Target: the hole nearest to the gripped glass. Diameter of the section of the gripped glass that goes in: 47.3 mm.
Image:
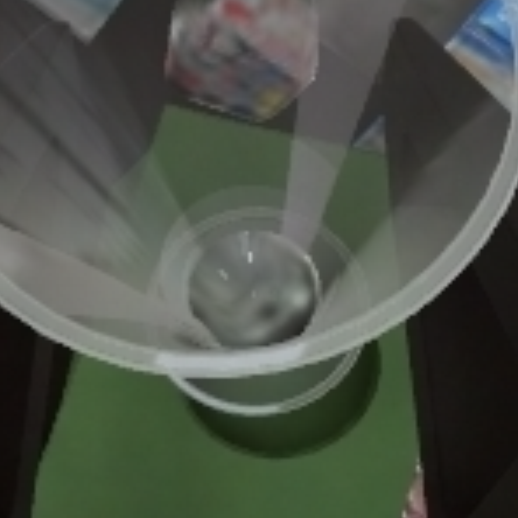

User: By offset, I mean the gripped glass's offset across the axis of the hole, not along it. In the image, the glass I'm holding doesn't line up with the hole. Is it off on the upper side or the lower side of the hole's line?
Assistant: upper
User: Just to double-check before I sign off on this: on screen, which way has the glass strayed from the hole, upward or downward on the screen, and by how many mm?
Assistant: Upward, 12.4 mm
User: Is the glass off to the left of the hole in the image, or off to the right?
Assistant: It's off to the left.
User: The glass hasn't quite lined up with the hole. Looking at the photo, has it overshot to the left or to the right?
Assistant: It has overshot to the left.
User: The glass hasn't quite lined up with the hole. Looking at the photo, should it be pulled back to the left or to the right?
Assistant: It should be pulled back to the right.
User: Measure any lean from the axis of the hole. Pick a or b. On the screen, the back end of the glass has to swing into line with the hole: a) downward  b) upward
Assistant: a
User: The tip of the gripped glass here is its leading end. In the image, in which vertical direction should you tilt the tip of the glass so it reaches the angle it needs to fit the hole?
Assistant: Up
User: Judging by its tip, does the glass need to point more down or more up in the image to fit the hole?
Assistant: up
